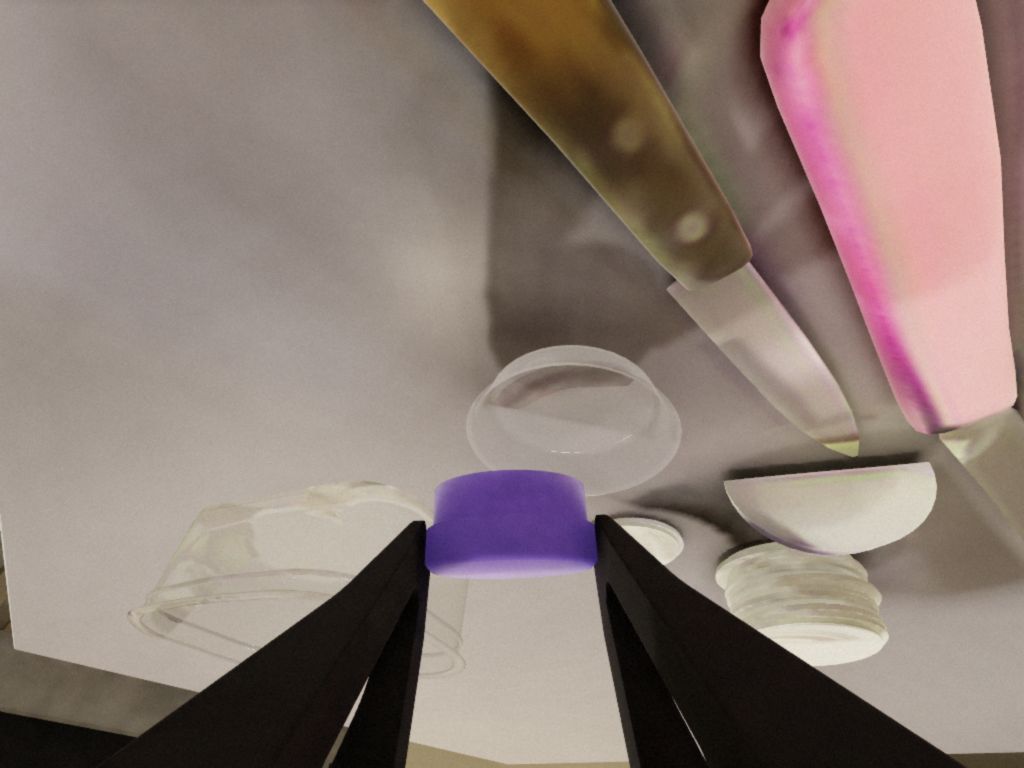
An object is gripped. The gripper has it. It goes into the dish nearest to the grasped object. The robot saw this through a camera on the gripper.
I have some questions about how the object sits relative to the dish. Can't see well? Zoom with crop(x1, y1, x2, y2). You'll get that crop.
crop(240, 120, 820, 700)
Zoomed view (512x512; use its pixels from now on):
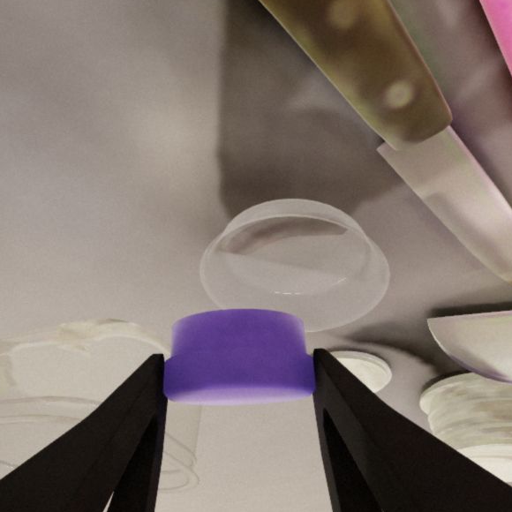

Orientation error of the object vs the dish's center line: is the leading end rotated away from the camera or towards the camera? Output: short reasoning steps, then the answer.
If it were straight, the object would be seen about 59° from end-on
It's seen about 75° from end-on
Its tail end leans 75 - 59 = 16° away from the camera, so its leading end points towards the camera
So: towards

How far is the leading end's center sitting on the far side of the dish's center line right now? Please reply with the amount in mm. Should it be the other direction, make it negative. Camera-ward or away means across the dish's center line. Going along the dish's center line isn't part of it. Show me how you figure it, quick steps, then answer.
Leading end at [238, 328], dish at [291, 281]
Gap along the axis ≈ 20.3 mm
Pushed straight in, it lands at [244, 273]
Its miss has a component of 4.3 px towards the camera
Scale that way ≈ 1.95 px/mm
Offset = 4.3 / 1.95 = 2.2 mm
So: -2.2

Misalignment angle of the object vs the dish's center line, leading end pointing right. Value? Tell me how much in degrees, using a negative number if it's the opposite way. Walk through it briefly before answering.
Leading end at [238, 328]
10 mm back along its center line: [238, 364]
If it were straight, that would be at [233, 360]
The difference has a component of 4.7 px right
At about 3.65 px/mm, that's 4.7 / 3.65 = 1.3 mm
Its tail end leans asin(1.3 / 10) = 7° that way, so its leading end points left
So: -7

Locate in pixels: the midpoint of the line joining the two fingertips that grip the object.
[239, 368]

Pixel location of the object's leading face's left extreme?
[172, 330]

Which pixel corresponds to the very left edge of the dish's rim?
[204, 274]

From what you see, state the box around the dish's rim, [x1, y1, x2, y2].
[205, 217, 383, 329]

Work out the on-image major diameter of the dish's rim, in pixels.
179 px

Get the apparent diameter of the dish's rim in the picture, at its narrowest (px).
110 px

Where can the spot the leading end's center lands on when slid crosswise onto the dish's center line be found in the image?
[290, 337]

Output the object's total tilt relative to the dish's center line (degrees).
19 deg
